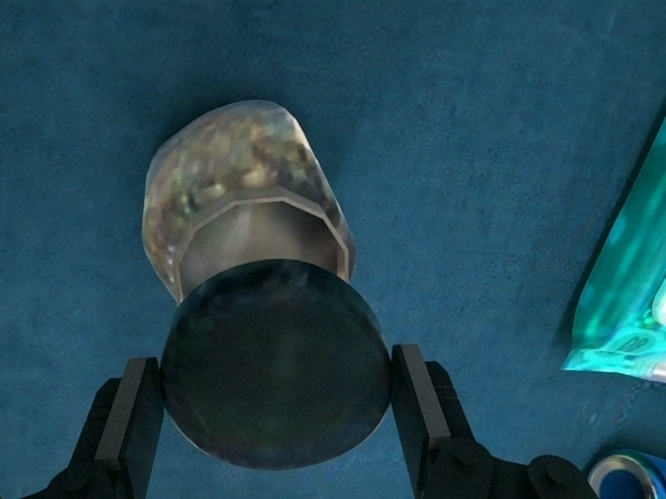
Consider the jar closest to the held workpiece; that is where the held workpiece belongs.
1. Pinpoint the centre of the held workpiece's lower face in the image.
[279, 356]
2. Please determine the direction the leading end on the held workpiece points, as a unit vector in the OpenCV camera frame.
[-0.10, -0.48, 0.87]
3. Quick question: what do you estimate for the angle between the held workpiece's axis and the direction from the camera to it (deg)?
39°
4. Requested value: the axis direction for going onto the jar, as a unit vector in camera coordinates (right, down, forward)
[-0.23, -0.42, 0.88]
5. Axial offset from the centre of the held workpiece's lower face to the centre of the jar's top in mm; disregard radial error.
32 mm
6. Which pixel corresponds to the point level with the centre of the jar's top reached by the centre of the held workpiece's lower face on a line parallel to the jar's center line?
[266, 302]
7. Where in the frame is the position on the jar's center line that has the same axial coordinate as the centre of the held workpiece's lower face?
[277, 331]
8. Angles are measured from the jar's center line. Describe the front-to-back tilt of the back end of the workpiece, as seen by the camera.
Leaning away from the camera
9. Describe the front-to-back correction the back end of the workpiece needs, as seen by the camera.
Leaning toward the camera
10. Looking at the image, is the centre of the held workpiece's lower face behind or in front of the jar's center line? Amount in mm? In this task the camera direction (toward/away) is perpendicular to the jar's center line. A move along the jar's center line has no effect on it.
behind, 9 mm
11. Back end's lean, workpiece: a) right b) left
b
